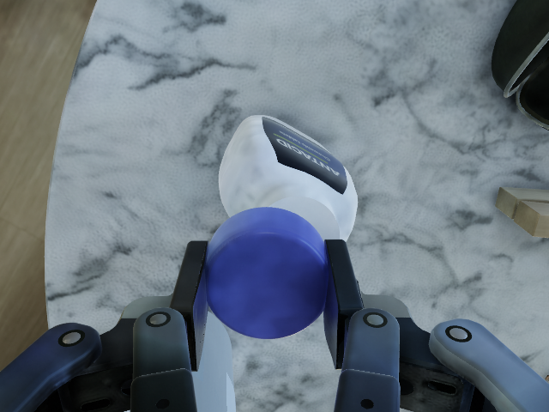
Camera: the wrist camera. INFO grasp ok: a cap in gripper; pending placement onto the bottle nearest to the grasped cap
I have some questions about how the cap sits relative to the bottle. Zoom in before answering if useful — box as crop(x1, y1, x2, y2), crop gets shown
crop(100, 140, 370, 410)
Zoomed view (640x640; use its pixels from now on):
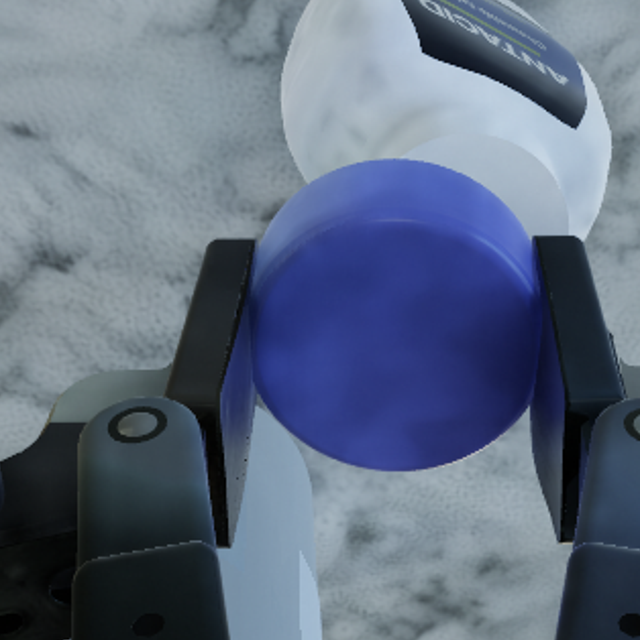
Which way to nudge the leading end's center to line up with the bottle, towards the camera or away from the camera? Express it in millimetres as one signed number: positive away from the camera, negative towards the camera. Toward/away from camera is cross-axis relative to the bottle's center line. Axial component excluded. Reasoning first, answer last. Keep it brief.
Leading end at (397, 290), bottle at (466, 231)
Gap along the axis ≈ 40.6 mm
Pushed straight on, it lands at (391, 183)
Its miss has a component of 57.7 px towards the camera
Scale that way ≈ 5.43 px/mm
Offset = 57.7 / 5.43 = 10.6 mm
Final answer: 10.6
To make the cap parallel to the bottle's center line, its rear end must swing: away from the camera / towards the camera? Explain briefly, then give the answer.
Leading end at (397, 290)
10 mm back along its center line: (396, 329)
If it were straight, that would be at (398, 324)
The difference has a component of 4.3 px away from the camera
At about 6.89 px/mm, that's 4.3 / 6.89 = 0.6 mm
Its rear end leans asin(0.6 / 10) = 3° that way, so its leading end points towards the camera
Final answer: Towards
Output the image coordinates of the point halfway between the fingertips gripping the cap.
(396, 294)
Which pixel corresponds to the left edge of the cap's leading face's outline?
(252, 305)
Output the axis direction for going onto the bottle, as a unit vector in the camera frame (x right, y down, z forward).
[-0.04, -0.34, 0.94]
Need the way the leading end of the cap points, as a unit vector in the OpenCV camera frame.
[-0.01, -0.40, 0.92]
